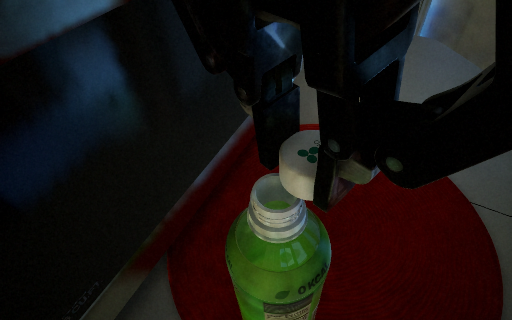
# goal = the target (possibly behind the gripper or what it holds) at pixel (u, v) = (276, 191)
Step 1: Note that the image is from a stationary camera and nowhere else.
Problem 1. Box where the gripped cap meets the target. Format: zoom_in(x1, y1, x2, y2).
zoom_in(230, 70, 430, 270)
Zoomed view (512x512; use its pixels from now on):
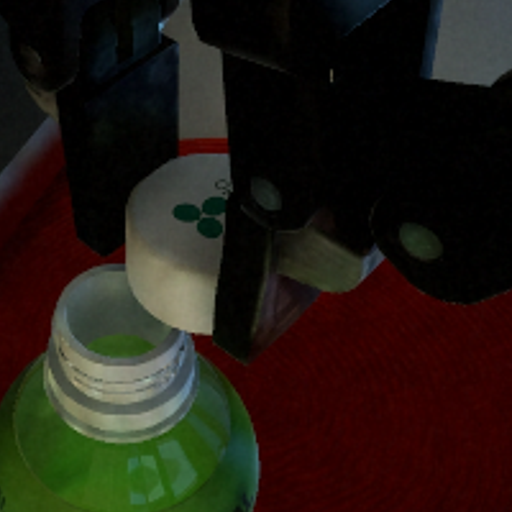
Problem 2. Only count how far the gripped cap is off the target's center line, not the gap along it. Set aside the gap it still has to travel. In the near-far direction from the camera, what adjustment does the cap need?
Move it nearer the camera.
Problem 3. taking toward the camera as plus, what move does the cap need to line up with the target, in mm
+6.8 mm
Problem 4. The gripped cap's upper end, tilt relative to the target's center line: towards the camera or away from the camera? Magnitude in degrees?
2° towards
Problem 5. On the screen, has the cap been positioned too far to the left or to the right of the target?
It has been positioned too far to the right.
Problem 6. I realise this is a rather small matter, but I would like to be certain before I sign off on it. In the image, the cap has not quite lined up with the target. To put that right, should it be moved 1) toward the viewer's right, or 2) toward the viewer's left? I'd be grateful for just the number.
2
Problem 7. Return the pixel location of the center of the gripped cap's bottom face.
[206, 271]
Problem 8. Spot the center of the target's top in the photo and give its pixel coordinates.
[120, 311]
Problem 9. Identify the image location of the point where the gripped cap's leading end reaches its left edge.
[126, 267]
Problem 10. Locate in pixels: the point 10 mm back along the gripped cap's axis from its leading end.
[209, 236]
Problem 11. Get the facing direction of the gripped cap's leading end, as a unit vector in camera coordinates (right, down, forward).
[0.08, 0.66, 0.75]
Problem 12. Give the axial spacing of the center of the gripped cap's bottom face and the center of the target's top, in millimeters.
5.5
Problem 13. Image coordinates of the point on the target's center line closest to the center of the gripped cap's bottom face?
[119, 293]
